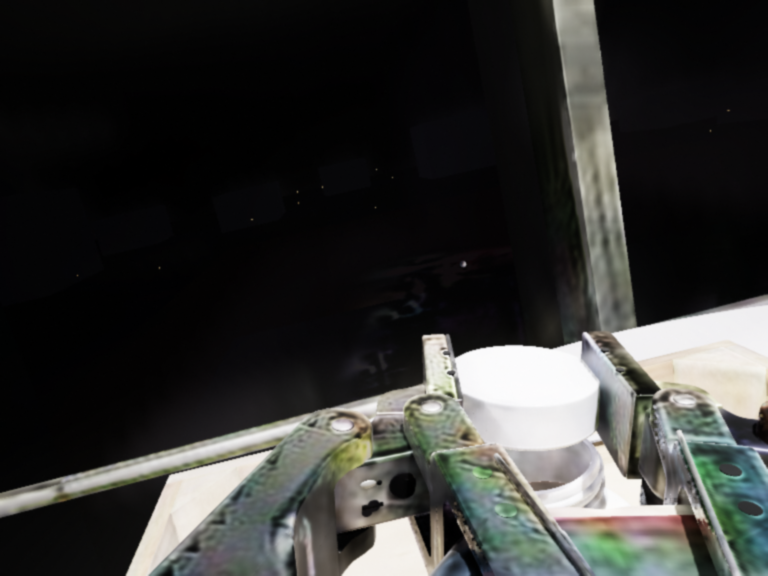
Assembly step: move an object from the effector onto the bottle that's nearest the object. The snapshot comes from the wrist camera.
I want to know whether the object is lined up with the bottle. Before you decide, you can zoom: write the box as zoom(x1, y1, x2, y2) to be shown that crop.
zoom(420, 306, 690, 576)
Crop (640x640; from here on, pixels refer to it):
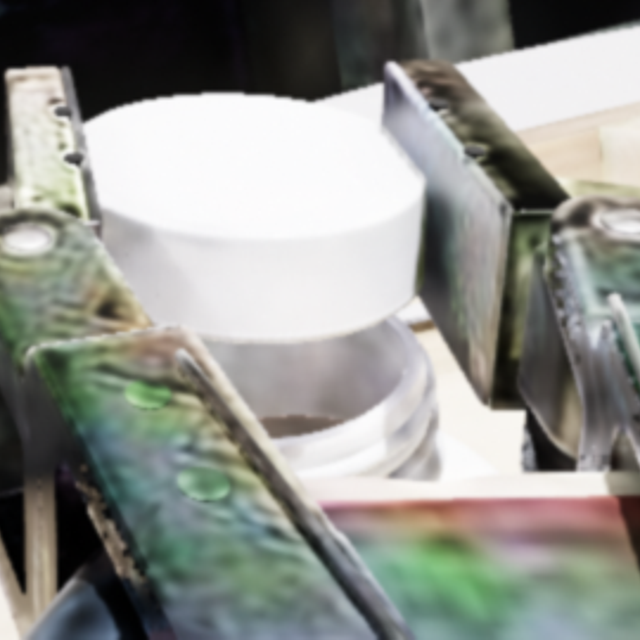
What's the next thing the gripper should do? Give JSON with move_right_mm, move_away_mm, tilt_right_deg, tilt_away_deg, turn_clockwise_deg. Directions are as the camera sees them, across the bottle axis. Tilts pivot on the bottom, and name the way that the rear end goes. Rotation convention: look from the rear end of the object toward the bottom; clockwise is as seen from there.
{"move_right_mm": 1.3, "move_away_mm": 3.2, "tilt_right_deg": -9, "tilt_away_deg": 0, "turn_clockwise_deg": 0}
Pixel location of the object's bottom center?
(237, 252)
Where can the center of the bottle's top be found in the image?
(265, 358)
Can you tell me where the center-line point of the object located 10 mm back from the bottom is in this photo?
(238, 169)
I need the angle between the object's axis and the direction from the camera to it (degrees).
63.5°
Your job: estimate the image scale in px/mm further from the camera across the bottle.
4.6
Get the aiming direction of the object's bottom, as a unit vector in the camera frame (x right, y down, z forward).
[0.04, 0.97, 0.26]
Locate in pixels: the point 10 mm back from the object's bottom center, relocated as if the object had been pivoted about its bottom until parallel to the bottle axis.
(223, 170)
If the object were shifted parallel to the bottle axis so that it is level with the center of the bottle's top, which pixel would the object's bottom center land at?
(256, 373)
